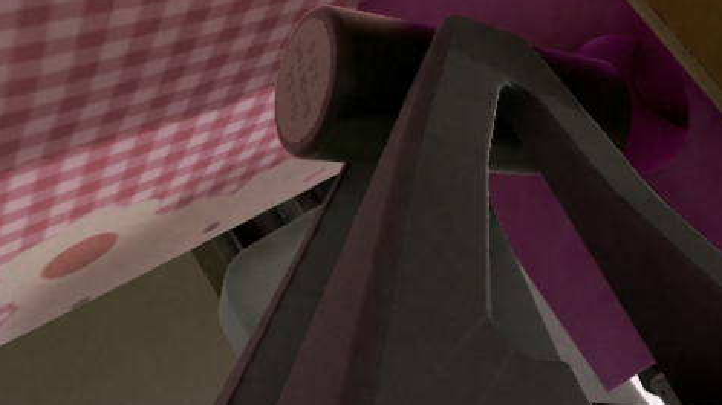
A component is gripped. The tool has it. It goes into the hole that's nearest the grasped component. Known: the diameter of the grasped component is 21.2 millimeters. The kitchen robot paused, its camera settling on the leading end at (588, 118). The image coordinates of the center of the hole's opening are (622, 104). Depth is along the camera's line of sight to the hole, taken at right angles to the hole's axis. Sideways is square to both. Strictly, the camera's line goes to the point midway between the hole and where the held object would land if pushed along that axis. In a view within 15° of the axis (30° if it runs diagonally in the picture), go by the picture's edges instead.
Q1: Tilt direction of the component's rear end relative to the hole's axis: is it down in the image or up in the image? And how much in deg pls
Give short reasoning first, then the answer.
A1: Leading end at (588, 118)
50 mm back along its center line: (325, 82)
If it were straight, that would be at (381, 229)
The difference has a component of 160.6 px up in the image
At about 7.55 px/mm, that's 160.6 / 7.55 = 21.3 mm
Its rear end leans asin(21.3 / 50) = 25° that way, so its leading end points down in the image
=> up, 25°
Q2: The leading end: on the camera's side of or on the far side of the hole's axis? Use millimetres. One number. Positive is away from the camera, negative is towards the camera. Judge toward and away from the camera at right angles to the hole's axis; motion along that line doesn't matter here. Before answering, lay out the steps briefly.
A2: Leading end at (588, 118), hole at (622, 104)
Gap along the axis ≈ 5.4 mm
Pushed straight in, it lands at (604, 109)
Its miss has a component of 18.7 px away from the camera
Scale that way ≈ 4.51 px/mm
Offset = 18.7 / 4.51 = 4.1 mm
=> 4.1
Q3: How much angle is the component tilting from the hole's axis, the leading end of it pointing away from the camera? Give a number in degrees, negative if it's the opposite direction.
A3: -5
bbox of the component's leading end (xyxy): [550, 59, 631, 178]
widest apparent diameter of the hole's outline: 145 px
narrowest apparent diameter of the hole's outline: 119 px
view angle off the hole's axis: 34°
